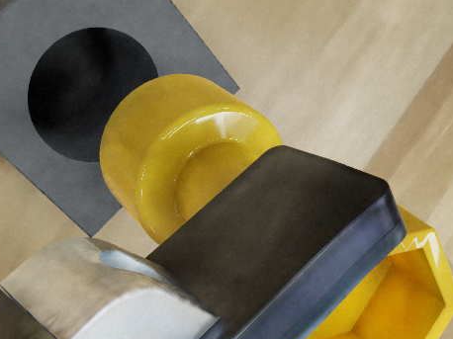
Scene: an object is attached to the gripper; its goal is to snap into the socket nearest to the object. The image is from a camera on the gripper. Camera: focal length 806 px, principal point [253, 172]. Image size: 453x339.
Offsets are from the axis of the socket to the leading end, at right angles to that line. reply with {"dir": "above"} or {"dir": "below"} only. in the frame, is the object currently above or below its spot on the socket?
{"dir": "below"}
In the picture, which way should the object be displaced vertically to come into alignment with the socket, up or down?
Up
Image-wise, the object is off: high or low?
Low
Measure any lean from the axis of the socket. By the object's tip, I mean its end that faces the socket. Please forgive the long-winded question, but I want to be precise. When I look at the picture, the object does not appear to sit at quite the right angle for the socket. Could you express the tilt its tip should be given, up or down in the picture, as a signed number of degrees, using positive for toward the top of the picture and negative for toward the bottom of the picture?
-5.4°
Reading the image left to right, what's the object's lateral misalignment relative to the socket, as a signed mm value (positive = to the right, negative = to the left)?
+4.2 mm
